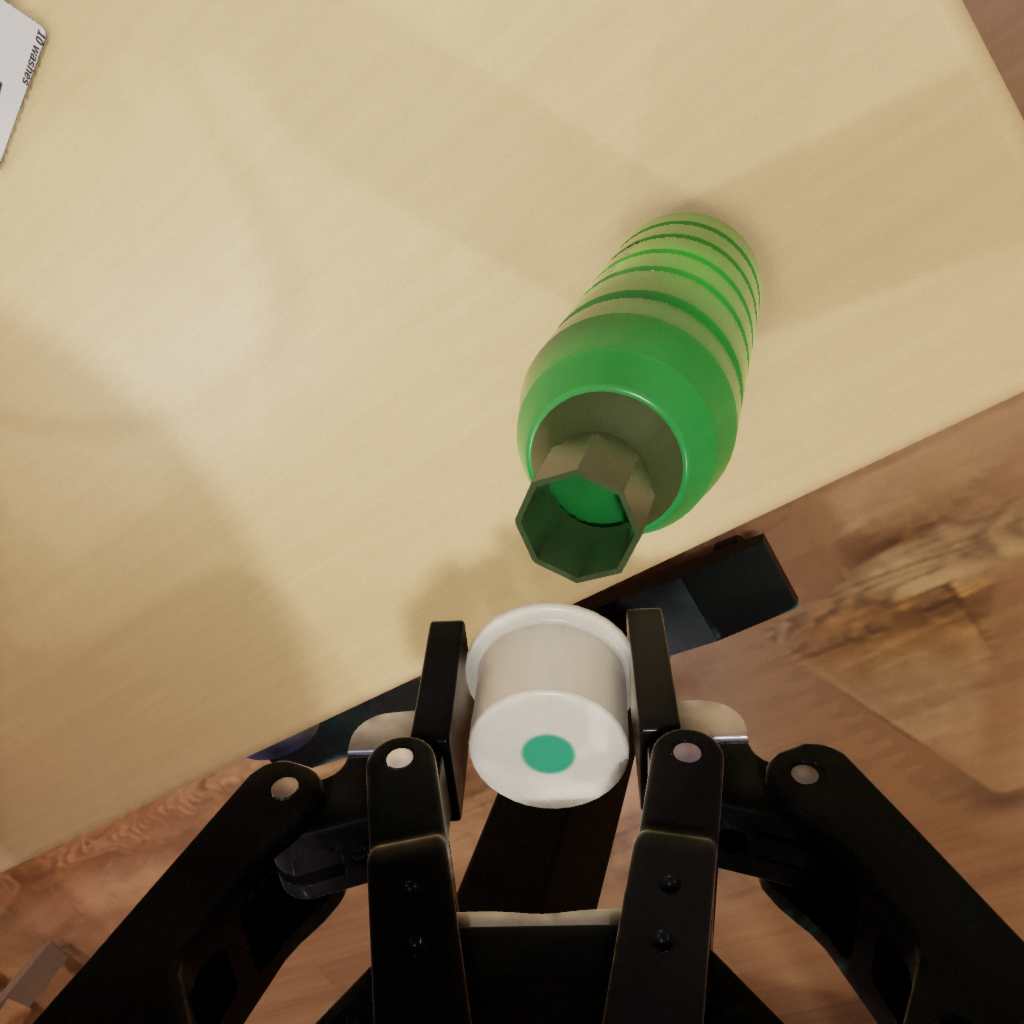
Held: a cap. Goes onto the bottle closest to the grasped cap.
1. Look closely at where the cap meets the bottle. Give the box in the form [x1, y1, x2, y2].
[420, 420, 850, 850]
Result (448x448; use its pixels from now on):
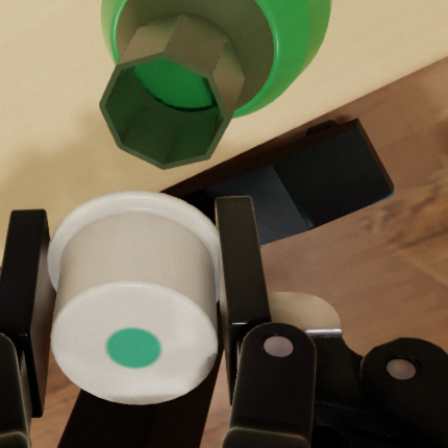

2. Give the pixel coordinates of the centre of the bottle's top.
(163, 112)

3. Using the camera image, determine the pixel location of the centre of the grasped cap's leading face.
(137, 261)

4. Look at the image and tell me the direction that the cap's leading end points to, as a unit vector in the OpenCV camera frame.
[0.07, -0.52, 0.85]

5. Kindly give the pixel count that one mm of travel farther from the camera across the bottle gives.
3.9

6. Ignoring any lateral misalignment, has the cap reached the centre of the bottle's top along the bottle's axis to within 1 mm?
No

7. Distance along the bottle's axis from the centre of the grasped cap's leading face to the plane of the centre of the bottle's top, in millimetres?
31 mm

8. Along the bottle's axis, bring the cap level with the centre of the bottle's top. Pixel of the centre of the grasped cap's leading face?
(171, 178)

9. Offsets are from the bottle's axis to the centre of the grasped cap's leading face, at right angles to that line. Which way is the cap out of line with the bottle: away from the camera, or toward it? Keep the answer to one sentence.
It is out of line away from the camera.

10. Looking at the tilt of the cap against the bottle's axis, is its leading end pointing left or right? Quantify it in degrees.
Left, 12.1°

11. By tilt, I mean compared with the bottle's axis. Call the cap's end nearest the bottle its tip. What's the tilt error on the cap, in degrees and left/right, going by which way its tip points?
12.1° left

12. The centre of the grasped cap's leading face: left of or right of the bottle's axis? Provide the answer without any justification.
Right
